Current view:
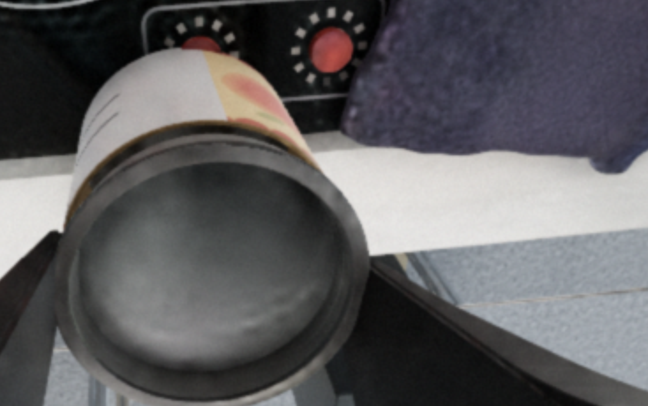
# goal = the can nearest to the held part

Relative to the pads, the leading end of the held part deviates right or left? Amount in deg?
left, 1°

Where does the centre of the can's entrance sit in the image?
[203, 249]

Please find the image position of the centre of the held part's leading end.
[207, 264]

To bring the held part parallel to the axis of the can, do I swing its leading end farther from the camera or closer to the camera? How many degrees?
closer, 5°

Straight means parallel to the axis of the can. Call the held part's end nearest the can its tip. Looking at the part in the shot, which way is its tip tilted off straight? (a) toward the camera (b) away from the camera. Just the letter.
b

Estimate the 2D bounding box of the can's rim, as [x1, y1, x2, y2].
[68, 125, 334, 347]

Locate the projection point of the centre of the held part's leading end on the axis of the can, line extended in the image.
[206, 267]

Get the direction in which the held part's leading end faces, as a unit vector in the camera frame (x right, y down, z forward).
[-0.09, -0.50, 0.86]

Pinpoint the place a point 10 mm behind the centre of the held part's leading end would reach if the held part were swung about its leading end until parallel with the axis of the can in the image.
[212, 292]

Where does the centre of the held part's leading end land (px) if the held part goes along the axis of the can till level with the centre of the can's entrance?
[203, 246]
